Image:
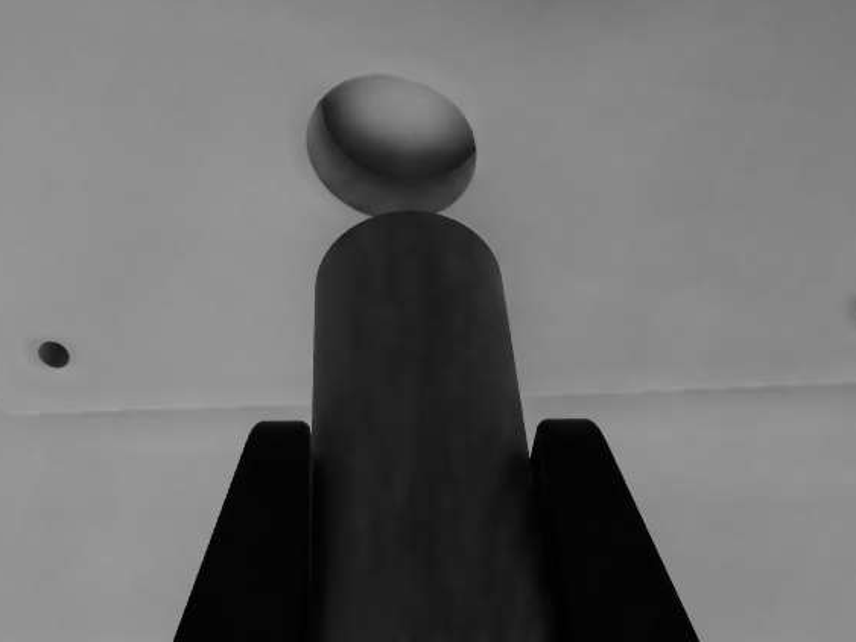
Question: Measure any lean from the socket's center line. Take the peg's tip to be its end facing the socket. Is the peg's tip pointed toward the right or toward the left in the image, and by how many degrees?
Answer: Toward the left, 11°

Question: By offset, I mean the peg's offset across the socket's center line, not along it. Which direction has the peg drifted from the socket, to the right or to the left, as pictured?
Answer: It has drifted to the right.

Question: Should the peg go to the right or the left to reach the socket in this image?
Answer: The left

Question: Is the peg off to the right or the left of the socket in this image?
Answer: The right

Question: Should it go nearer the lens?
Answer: No

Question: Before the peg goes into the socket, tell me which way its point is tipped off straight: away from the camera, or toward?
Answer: Away

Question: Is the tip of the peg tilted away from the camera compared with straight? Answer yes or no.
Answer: yes
